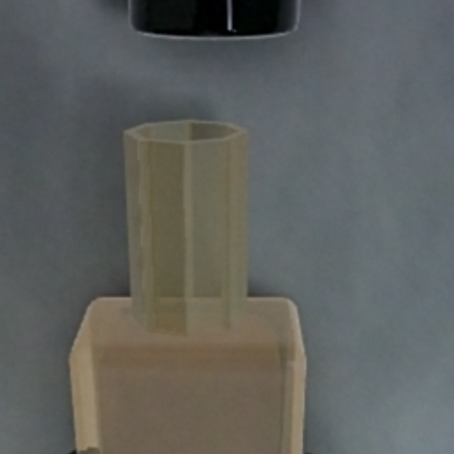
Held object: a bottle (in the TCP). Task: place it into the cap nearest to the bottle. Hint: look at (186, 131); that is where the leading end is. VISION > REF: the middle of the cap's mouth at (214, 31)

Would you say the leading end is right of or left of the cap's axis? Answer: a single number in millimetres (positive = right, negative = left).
-3.6

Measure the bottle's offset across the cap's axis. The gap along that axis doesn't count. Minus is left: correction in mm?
3.6 mm

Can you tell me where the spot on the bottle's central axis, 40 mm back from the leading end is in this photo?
(190, 398)

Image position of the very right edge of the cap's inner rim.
(286, 31)

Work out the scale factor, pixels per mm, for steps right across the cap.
7.9

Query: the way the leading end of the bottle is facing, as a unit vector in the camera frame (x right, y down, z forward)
[-0.01, -0.89, -0.45]

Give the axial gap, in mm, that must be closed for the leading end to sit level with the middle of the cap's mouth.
12.5 mm

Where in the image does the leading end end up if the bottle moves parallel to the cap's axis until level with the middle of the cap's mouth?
(185, 30)
